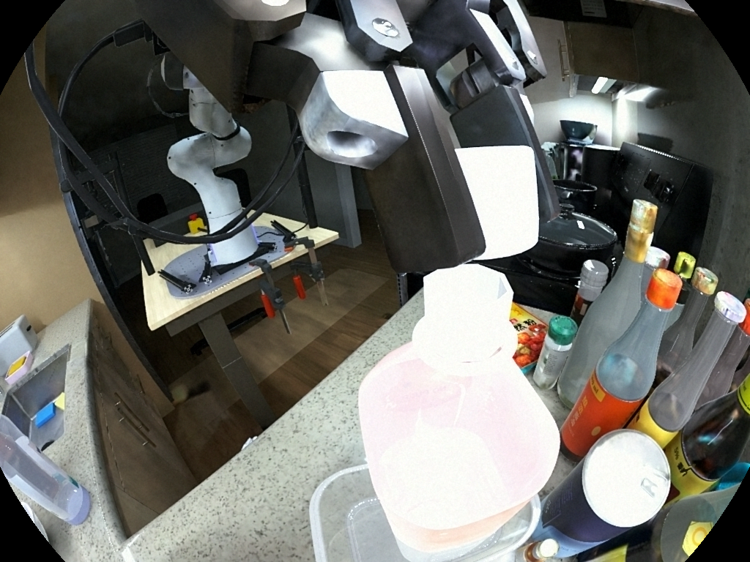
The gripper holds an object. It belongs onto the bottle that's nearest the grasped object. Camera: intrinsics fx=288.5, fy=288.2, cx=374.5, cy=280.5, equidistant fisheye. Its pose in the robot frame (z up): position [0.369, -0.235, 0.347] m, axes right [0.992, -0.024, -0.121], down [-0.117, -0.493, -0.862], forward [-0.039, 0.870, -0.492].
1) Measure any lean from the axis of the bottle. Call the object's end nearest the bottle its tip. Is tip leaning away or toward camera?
toward
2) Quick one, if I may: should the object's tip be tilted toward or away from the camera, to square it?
Away
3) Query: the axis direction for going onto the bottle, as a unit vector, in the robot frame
[0.00, 0.00, -1.00]
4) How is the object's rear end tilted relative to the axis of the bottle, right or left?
left
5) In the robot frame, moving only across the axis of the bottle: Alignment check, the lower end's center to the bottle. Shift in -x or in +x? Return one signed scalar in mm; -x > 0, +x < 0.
1.3
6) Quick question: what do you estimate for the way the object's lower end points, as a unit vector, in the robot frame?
[0.03, -0.10, -0.99]
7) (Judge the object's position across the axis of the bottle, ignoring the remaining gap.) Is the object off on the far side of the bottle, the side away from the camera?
No
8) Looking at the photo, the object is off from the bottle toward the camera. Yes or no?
Yes
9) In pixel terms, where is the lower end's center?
(474, 238)
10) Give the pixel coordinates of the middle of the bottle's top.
(467, 284)
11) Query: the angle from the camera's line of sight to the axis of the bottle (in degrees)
59.0°
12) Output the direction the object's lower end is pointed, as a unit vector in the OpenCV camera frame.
[0.15, 0.90, 0.40]
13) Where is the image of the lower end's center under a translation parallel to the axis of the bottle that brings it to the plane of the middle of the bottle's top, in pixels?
(472, 286)
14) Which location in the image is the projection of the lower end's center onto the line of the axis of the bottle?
(468, 236)
